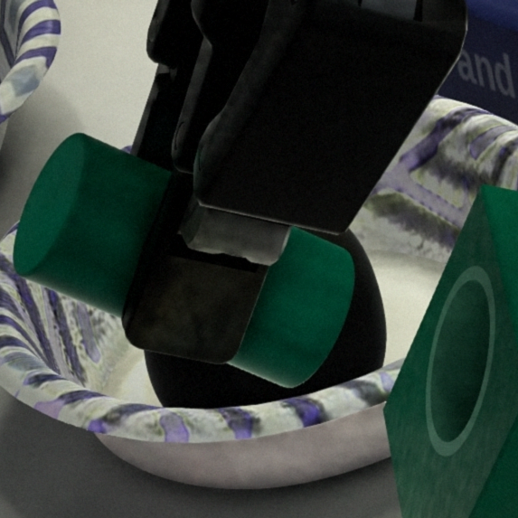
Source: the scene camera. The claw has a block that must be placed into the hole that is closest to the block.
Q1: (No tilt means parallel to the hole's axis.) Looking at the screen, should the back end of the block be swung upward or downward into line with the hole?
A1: downward
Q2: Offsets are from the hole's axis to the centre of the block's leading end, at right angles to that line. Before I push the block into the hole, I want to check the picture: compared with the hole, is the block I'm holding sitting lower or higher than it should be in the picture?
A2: higher
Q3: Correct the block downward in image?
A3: Yes
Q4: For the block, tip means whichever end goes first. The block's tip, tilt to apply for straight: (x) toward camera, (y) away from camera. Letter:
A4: x
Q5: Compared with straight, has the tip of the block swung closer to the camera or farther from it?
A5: farther
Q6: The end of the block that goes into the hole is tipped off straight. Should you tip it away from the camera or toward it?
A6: toward
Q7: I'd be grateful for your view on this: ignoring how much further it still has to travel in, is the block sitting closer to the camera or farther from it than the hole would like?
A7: closer
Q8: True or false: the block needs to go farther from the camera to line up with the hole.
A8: True
